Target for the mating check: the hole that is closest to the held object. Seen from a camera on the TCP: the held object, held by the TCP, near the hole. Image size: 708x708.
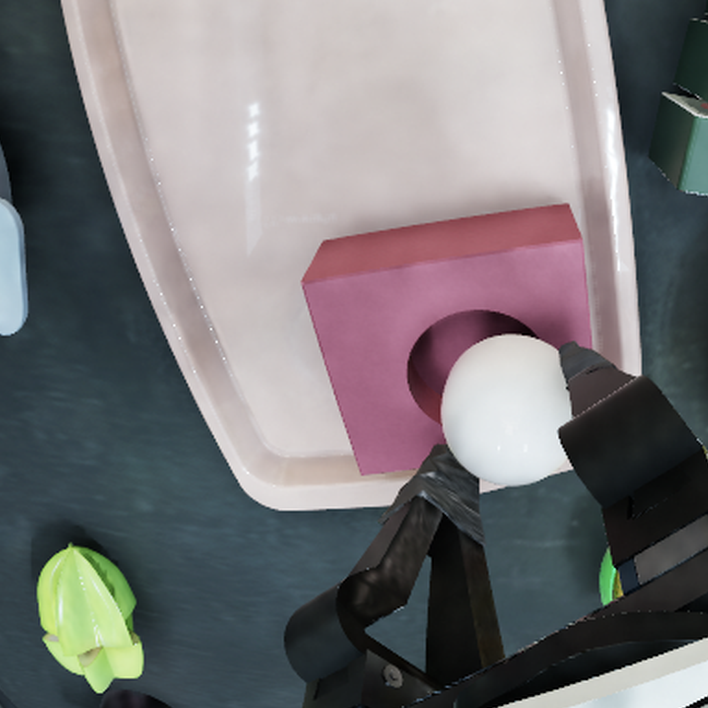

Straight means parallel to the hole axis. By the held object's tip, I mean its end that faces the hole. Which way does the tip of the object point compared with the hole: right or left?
Right
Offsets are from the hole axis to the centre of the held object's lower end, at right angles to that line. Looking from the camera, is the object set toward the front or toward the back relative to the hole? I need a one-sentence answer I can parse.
It is set toward the back.
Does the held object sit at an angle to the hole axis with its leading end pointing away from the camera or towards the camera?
away
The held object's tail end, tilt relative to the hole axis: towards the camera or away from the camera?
towards
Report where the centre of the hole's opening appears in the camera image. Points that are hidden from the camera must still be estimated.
(479, 375)
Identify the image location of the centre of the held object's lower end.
(514, 398)
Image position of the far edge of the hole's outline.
(483, 433)
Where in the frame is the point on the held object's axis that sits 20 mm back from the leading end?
(509, 432)
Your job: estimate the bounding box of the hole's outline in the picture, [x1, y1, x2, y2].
[406, 310, 550, 433]
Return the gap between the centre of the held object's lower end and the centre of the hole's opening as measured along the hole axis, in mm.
6.6
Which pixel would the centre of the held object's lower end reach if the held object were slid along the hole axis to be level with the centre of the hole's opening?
(513, 385)
